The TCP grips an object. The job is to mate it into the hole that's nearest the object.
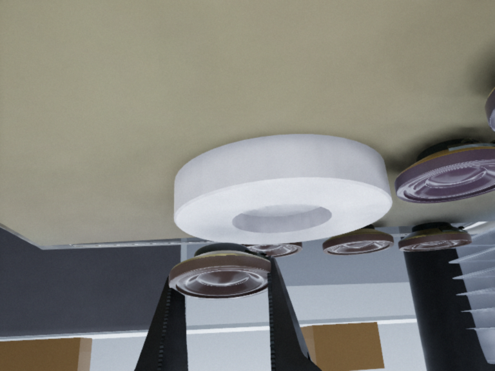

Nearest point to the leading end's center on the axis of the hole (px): x=284, y=250

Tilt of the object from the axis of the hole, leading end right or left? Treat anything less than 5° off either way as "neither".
neither

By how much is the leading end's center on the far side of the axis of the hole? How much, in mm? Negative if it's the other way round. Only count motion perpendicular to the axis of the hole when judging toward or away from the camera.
-1.5
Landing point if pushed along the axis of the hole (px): x=221, y=222
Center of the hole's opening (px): x=281, y=220
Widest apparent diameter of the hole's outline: 101 px
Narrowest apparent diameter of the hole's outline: 28 px
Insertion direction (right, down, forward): [-0.05, -0.93, 0.37]
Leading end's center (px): x=222, y=252
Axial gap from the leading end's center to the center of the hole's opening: 10.0 mm
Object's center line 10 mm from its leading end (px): x=223, y=283

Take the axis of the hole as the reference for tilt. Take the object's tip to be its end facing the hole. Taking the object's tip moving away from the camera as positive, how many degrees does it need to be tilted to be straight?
-10°
